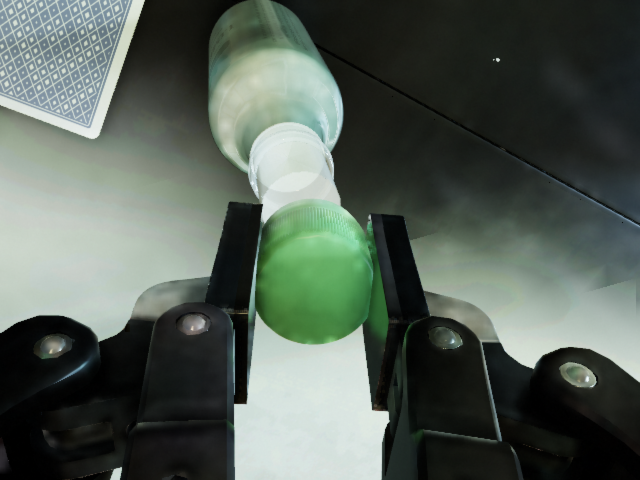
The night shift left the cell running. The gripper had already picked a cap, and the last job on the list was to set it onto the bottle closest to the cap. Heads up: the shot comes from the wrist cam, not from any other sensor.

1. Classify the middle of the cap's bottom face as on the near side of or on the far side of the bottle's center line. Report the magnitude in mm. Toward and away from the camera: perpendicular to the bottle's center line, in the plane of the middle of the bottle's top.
0 mm

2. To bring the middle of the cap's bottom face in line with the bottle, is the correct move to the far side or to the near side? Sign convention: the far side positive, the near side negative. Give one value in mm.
0

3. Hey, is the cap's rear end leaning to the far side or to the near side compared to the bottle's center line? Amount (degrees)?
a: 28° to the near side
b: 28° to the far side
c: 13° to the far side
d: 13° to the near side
d

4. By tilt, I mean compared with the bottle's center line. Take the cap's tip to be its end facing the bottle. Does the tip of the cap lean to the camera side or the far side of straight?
It leans to the far side, by 13°.
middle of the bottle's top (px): [300, 208]
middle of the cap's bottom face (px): [311, 250]
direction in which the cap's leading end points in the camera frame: [-0.04, -0.34, 0.94]
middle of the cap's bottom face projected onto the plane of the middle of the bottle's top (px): [300, 207]
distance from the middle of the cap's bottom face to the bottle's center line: 0 mm
